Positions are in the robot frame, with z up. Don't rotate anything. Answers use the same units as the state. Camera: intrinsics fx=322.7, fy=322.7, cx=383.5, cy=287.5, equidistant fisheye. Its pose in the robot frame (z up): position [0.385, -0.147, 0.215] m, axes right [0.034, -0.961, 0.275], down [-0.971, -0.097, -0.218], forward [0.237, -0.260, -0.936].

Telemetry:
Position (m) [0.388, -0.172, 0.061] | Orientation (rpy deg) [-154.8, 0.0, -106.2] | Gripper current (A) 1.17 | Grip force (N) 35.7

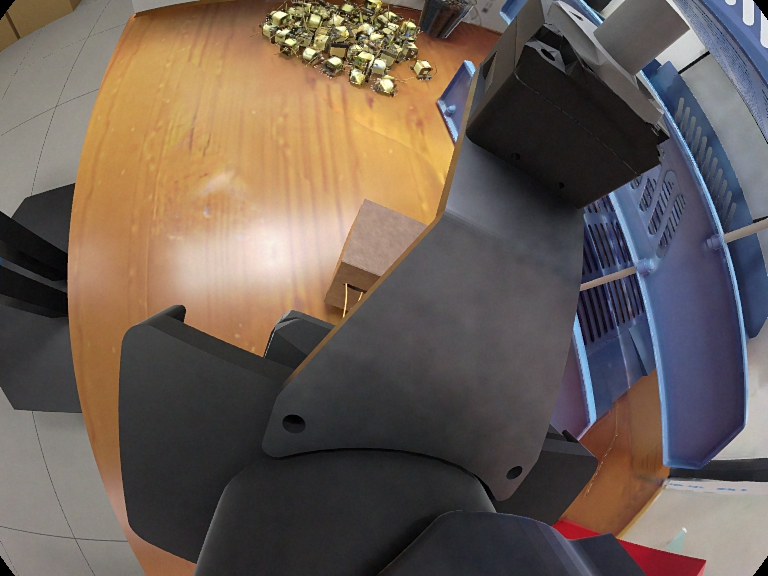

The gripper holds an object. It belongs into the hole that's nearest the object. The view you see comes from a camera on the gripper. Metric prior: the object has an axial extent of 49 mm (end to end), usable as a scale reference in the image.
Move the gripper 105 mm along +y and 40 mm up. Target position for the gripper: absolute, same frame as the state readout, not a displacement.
[0.388, -0.067, 0.101]
